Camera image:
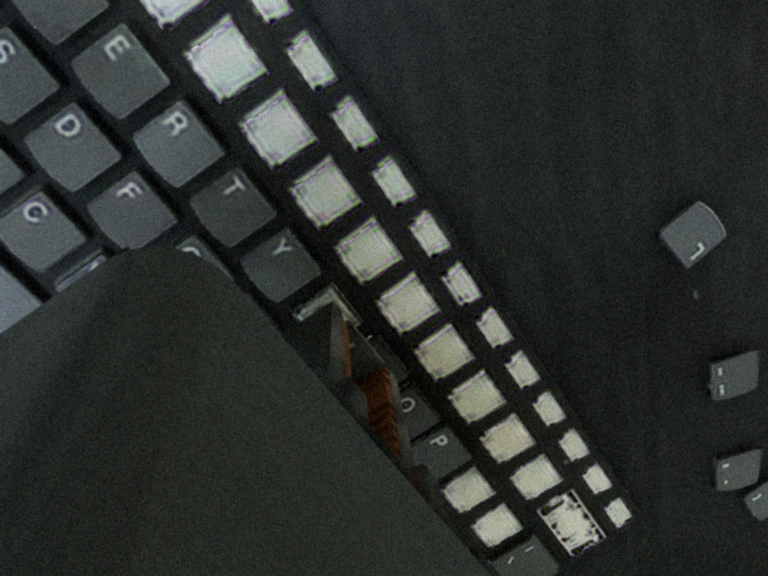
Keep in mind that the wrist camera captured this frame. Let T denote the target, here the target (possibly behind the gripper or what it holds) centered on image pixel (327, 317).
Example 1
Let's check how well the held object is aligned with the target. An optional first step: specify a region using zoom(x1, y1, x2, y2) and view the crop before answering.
zoom(250, 260, 420, 430)
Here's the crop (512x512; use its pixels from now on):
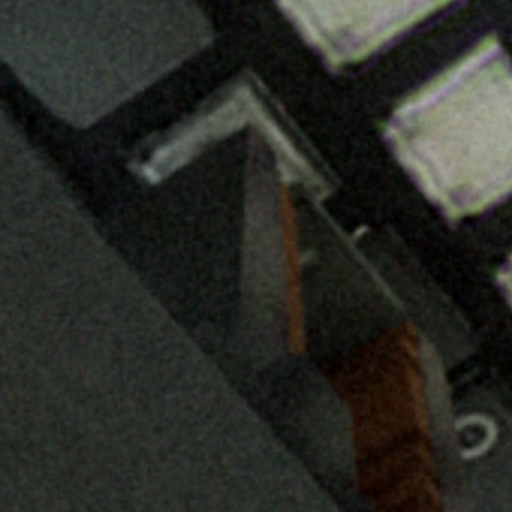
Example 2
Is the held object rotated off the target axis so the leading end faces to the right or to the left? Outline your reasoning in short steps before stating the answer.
Leading end at [278, 295]
10 mm back along its center line: [280, 366]
If it were straight, that would be at [296, 364]
The difference has a component of 15.4 px to the left
At about 13.1 px/mm, that's 15.4 / 13.1 = 1.2 mm
Its back end leans asin(1.2 / 10) = 7° that way, so its leading end points to the right
=> Right
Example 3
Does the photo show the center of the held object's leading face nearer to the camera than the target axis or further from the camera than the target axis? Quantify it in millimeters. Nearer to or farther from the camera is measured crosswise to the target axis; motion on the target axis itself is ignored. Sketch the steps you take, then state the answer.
Leading end at [278, 295], target at [232, 174]
Gap along the axis ≈ 14.1 mm
Pushed straight on, it lands at [255, 210]
Its miss has a component of 40.4 px further from the camera
Scale that way ≈ 10.2 px/mm
Offset = 40.4 / 10.2 = 4.0 mm
=> Further, 4.0 mm
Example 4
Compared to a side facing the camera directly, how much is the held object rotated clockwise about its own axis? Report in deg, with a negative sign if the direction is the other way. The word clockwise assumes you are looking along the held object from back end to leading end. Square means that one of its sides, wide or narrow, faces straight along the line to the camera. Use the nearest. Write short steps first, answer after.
Across its leading end, its midline runs from [200, 343] to [356, 247]
Square to the camera, that would run from [182, 300] to [373, 291]
So it's rolled about 33° anticlockwise
=> -33
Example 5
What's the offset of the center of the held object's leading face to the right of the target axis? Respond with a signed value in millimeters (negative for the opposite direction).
+1.0
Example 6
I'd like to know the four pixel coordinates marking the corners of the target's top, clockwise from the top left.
[120, 161], [251, 72], [342, 186], [215, 272]
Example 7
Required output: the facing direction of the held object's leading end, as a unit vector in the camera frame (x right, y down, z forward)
[-0.07, -0.46, 0.89]
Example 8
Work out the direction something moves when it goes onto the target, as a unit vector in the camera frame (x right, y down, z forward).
[-0.19, -0.44, 0.88]
